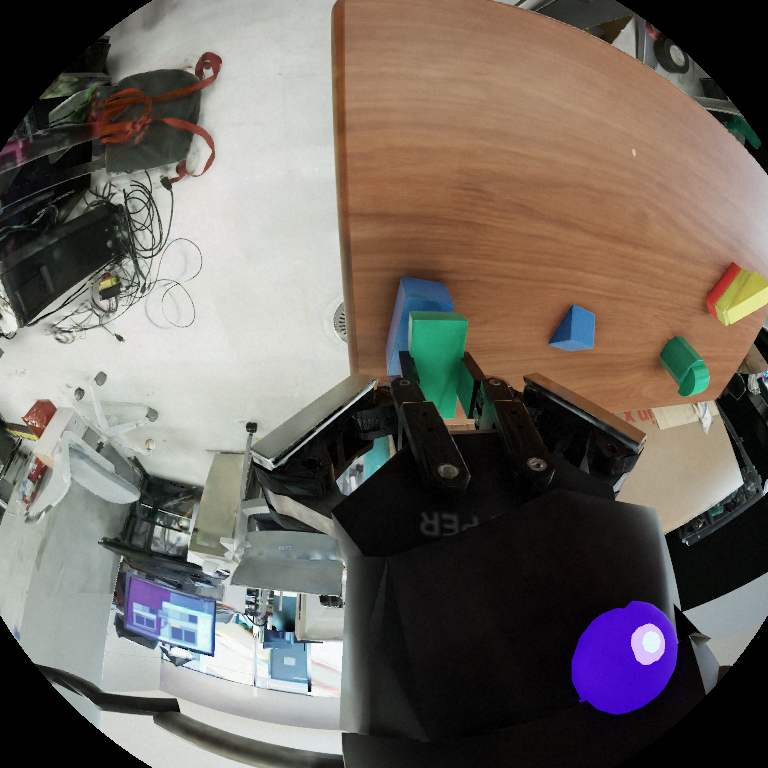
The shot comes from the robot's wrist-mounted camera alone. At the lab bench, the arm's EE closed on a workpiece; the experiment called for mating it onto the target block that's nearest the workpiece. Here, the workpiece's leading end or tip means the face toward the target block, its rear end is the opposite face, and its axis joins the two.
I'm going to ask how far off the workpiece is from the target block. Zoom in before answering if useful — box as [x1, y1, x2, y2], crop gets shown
[330, 240, 510, 420]
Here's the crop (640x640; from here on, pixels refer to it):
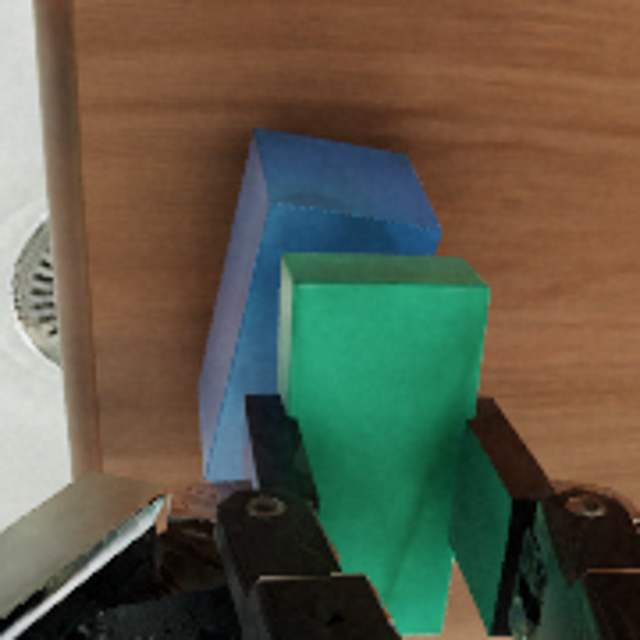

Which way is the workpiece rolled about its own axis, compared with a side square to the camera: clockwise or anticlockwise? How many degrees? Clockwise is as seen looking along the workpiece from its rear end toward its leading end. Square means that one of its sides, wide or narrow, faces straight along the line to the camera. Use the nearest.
clockwise, 22 degrees

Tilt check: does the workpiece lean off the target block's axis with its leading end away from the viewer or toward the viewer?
away

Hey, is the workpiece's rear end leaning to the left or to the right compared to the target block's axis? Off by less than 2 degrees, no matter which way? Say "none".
right

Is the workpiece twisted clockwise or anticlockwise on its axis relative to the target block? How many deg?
anticlockwise, 9 degrees

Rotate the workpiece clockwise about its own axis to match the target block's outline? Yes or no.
yes

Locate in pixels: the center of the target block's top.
(315, 364)

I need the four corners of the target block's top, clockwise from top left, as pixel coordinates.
(269, 200), (446, 229), (351, 497), (201, 481)

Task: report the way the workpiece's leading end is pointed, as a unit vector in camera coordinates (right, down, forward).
[-0.03, -0.51, 0.86]

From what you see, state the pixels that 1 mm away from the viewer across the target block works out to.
4.6

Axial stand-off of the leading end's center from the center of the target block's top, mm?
18.9 mm

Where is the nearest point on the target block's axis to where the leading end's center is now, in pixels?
(329, 433)

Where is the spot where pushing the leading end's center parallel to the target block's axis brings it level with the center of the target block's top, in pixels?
(343, 363)
